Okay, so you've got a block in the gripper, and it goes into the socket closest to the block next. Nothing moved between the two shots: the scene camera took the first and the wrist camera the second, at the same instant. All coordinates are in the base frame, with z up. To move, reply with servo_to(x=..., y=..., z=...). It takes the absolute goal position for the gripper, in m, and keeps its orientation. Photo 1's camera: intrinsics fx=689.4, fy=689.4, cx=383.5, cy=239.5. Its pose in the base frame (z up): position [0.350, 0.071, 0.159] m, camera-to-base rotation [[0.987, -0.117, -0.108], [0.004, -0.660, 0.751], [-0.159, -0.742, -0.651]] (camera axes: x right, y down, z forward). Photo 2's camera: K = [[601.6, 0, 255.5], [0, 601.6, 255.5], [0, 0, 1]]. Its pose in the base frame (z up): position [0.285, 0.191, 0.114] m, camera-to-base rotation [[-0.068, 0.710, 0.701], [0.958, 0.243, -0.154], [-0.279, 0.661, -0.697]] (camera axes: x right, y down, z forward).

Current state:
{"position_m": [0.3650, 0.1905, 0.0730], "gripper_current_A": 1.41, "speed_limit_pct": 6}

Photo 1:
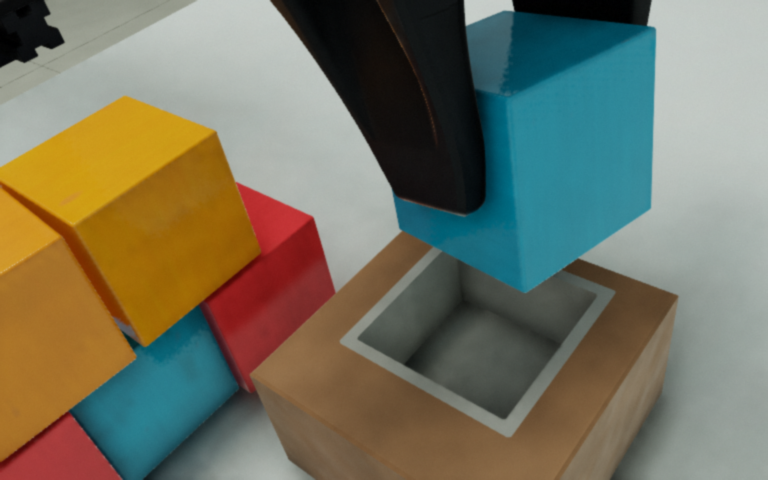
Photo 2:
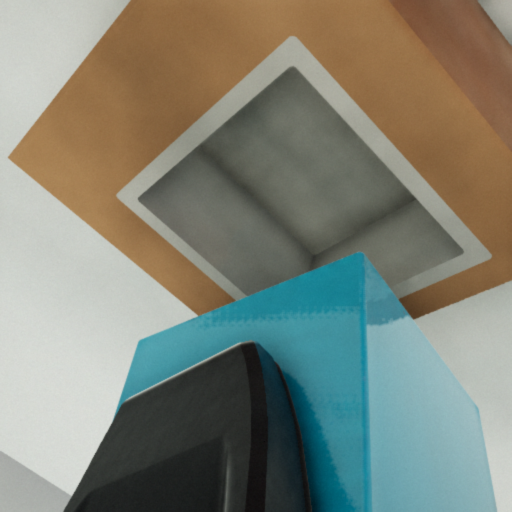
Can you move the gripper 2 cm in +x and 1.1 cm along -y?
servo_to(x=0.3850, y=0.1795, z=0.0730)

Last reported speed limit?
6%

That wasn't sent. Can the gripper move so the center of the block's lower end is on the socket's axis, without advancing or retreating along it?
servo_to(x=0.3529, y=0.1811, z=0.0730)
